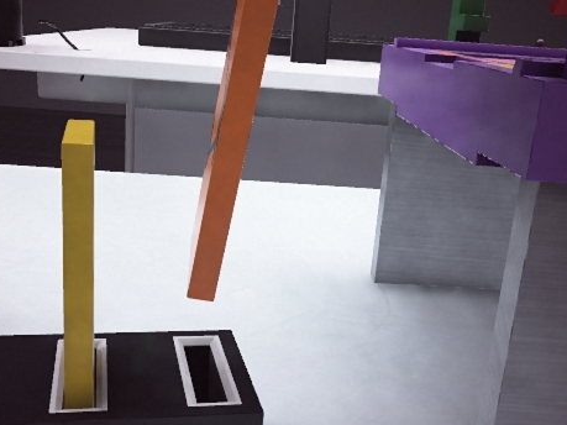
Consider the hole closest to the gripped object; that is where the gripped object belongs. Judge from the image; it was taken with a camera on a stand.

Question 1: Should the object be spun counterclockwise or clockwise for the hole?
Counterclockwise
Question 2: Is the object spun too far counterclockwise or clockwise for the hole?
Clockwise
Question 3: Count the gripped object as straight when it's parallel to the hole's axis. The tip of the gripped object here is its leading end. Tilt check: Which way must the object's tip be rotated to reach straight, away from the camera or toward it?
The tip must be rotated 9° toward the camera.
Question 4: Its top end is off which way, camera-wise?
Toward the camera.
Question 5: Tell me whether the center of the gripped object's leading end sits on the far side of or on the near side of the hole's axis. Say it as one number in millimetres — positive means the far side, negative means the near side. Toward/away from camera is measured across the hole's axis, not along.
2
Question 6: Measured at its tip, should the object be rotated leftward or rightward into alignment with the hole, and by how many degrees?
Rightward, 8°
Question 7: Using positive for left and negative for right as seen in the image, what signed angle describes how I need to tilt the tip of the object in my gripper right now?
-8°
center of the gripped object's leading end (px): (201, 268)
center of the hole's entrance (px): (204, 367)
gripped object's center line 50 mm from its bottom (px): (237, 92)
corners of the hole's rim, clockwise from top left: (179, 339), (213, 338), (233, 400), (193, 402)
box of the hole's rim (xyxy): [179, 338, 233, 402]
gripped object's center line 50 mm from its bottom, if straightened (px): (210, 82)
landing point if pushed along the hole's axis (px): (197, 363)
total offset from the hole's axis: 3 mm
